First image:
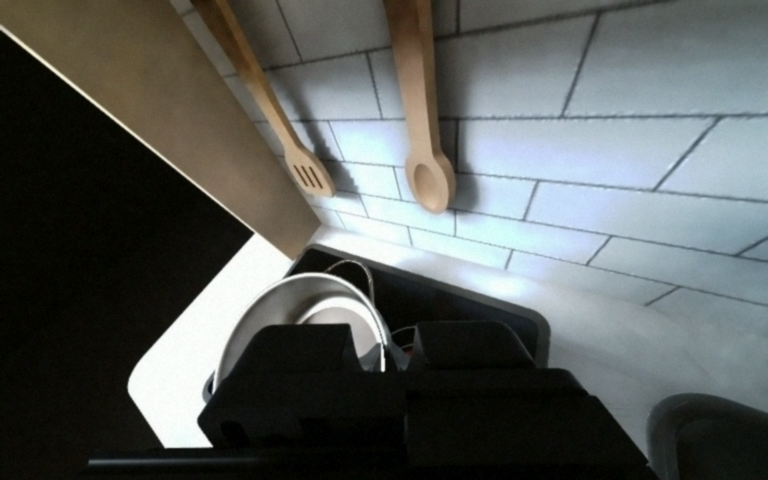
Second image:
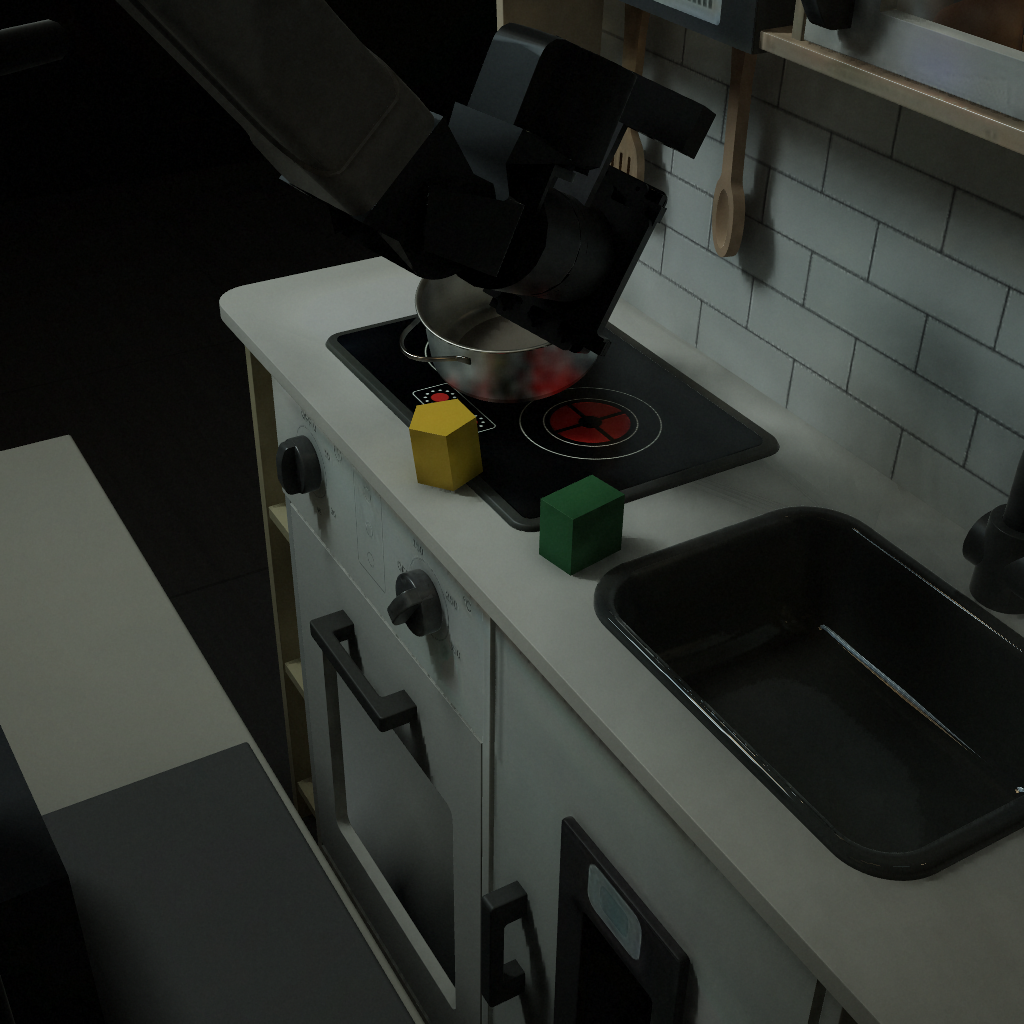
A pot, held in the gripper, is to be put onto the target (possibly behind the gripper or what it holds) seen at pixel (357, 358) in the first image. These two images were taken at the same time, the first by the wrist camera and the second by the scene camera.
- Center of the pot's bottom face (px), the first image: (330, 358)
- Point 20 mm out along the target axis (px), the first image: (349, 354)
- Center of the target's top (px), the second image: (538, 386)
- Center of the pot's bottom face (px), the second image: (516, 353)
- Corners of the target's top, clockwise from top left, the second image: (333, 336), (546, 285), (769, 441), (526, 520)
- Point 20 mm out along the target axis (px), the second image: (538, 359)
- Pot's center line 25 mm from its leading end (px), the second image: (513, 323)
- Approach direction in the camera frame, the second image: [-0.01, 0.83, 0.56]
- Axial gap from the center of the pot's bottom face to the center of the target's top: 21 mm
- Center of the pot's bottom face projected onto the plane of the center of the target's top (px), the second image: (516, 381)
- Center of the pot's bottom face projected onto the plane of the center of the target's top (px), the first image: (340, 362)

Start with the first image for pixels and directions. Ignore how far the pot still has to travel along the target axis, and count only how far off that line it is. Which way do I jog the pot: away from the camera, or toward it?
toward

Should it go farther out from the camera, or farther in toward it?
Farther in toward the camera, 14 mm.

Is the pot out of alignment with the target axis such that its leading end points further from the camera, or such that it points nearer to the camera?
Further

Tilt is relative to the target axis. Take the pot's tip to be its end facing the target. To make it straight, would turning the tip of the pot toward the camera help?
Yes

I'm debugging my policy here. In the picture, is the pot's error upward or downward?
Downward

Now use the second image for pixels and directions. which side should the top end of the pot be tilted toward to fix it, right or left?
right

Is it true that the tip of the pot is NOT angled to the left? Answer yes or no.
yes
